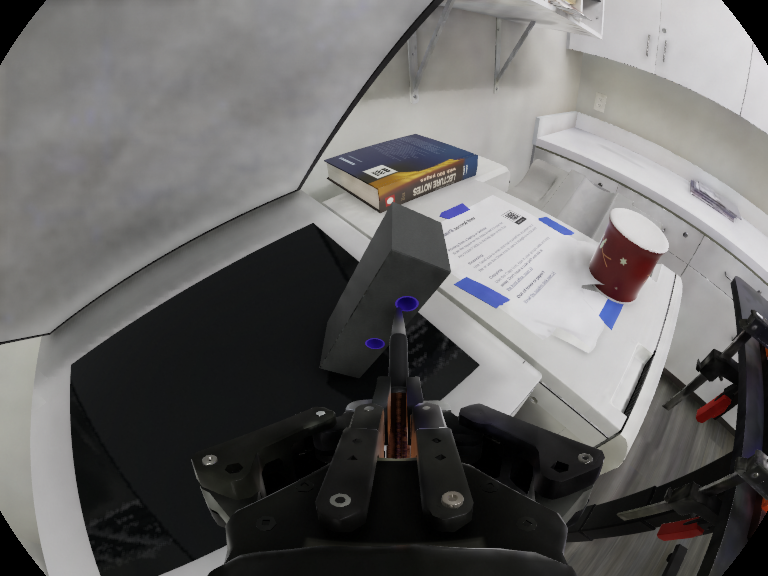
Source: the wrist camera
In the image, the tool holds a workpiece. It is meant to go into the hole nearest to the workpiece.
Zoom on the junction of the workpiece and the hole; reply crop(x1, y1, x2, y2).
crop(340, 280, 440, 380)
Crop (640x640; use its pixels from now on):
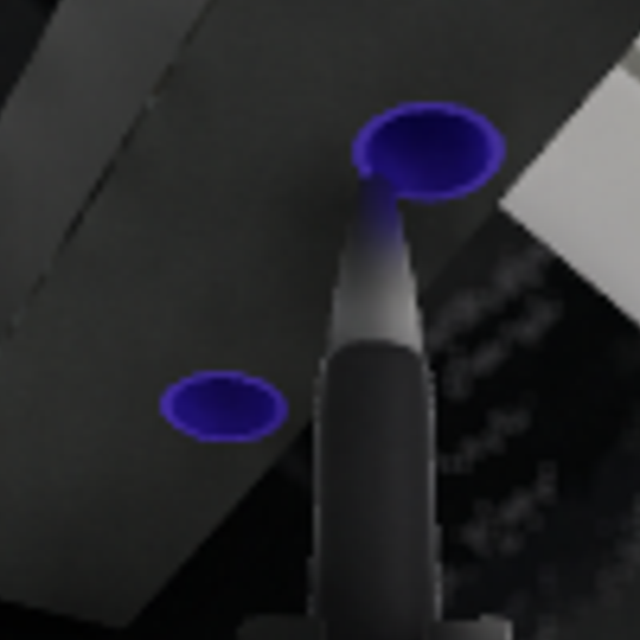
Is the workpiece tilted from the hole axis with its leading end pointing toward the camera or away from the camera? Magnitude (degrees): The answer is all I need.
Toward, 10°
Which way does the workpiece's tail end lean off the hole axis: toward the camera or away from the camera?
Away
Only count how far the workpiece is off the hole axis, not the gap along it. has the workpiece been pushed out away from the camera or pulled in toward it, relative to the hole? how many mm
pushed out away from the camera, 1.8 mm
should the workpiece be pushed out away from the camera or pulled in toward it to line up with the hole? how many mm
pulled in toward the camera, 1.8 mm
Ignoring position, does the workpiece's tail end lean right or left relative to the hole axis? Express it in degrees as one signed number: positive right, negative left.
0
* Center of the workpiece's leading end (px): (374, 183)
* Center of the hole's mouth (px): (428, 152)
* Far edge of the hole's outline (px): (428, 193)
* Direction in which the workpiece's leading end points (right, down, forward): [0.02, -0.83, 0.56]
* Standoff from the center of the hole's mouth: 2.3 mm
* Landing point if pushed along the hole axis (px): (374, 165)
